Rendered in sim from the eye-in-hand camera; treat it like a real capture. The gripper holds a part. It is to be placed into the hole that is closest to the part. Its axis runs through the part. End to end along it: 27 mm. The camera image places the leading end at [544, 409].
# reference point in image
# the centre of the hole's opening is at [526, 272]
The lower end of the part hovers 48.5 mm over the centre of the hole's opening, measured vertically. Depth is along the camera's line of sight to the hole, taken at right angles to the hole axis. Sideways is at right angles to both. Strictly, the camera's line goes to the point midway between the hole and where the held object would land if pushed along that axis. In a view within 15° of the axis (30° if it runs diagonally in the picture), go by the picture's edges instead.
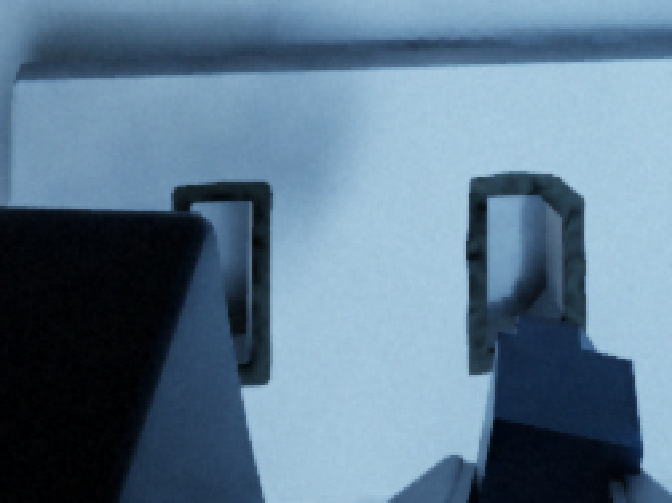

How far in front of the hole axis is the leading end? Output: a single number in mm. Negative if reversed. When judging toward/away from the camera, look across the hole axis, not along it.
+8
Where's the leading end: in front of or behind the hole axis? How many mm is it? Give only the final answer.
In front, 8 mm
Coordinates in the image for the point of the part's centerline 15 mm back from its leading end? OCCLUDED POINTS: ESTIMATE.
[545, 492]
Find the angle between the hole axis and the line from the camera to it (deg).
22°
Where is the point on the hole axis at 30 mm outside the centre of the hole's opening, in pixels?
[585, 374]
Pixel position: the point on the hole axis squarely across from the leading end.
[631, 456]
